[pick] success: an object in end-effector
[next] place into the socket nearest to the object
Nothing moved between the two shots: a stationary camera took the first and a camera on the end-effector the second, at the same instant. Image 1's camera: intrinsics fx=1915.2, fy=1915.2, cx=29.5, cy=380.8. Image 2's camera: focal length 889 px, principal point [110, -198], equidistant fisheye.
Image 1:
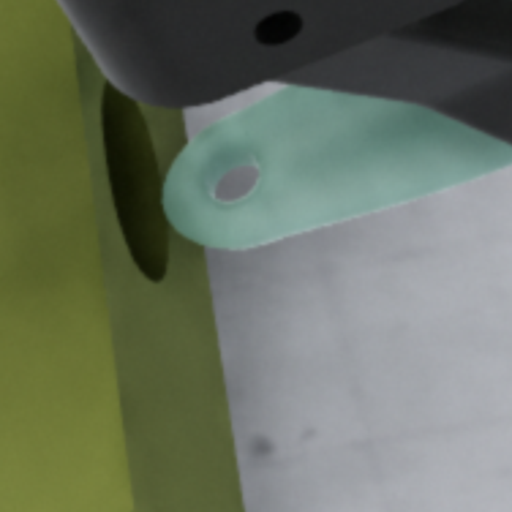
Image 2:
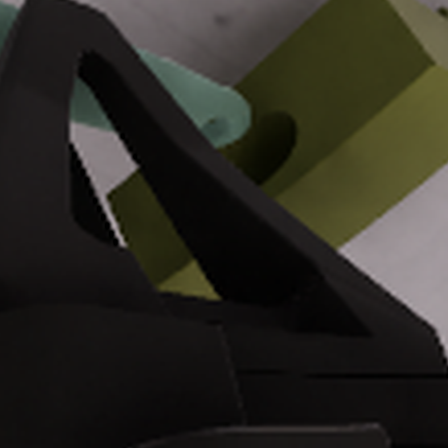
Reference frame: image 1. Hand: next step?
Swing the object's rear end 11.6° to the near side, pivoting on its leading end. Move the object 4.3 mm toward the top of the picture and 4.2 mm to the near side. Then slide it straight in.

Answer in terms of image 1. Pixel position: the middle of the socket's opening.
[135, 178]

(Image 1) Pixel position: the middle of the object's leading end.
[165, 212]

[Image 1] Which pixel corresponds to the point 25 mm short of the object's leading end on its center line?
[393, 119]

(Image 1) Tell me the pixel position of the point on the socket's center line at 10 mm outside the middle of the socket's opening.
[222, 144]

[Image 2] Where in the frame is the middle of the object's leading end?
[243, 128]

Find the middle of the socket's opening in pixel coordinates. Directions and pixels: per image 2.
[250, 157]

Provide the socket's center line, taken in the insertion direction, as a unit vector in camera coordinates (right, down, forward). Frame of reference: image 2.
[0.68, 0.43, 0.59]

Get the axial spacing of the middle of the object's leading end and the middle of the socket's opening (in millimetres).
0.1 mm

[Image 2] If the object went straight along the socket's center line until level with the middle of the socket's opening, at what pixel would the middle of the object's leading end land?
[243, 128]

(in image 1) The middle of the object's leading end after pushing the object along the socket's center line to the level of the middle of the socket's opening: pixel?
[164, 212]

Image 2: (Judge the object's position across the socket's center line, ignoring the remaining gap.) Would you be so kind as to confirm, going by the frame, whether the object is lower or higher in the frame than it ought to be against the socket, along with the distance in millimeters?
Higher, 5.0 mm

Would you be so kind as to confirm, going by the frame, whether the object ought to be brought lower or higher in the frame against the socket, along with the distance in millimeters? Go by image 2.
Lower, 5.0 mm
